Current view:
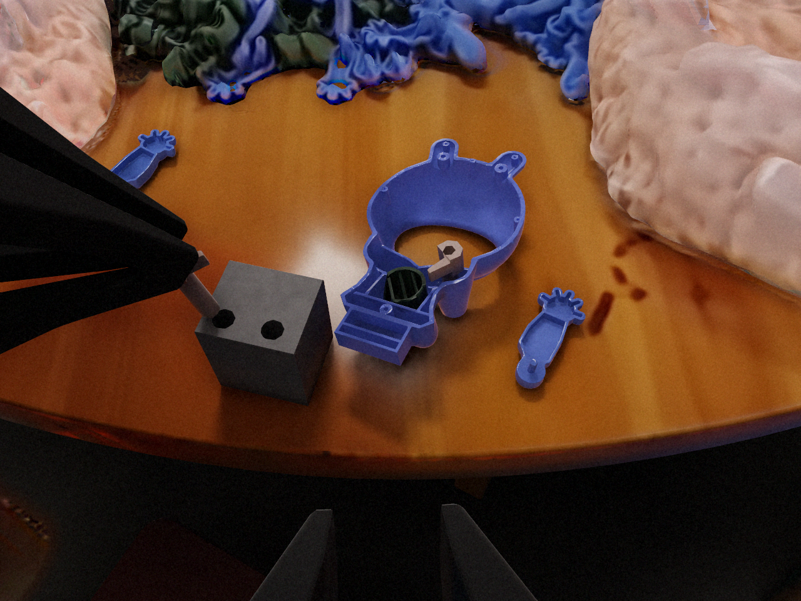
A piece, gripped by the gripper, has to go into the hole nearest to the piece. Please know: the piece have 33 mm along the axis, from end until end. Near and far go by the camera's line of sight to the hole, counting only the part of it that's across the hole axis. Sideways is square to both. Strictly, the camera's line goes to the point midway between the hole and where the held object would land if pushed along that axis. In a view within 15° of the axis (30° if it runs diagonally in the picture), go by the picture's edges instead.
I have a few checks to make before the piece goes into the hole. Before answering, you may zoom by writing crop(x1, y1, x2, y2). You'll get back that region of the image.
crop(150, 250, 250, 350)
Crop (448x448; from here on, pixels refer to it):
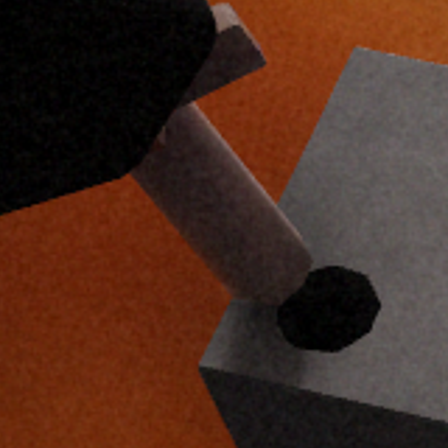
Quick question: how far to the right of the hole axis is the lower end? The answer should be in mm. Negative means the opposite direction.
-2.7
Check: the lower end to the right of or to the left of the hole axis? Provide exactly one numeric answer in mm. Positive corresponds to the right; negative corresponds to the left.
-2.7
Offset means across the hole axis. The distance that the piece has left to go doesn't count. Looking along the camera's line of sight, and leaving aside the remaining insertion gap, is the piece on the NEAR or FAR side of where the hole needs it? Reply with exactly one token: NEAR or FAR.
FAR
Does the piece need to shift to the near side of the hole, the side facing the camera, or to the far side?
near
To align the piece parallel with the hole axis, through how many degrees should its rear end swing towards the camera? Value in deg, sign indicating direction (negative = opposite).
-1
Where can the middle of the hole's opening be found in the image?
(329, 309)
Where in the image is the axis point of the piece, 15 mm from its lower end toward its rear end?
(185, 167)
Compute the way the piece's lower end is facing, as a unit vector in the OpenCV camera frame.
[0.14, 0.48, 0.87]
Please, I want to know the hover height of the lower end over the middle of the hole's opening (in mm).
3.4 mm
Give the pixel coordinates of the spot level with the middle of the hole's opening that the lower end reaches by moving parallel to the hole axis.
(280, 294)
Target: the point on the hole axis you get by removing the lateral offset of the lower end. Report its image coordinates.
(318, 284)
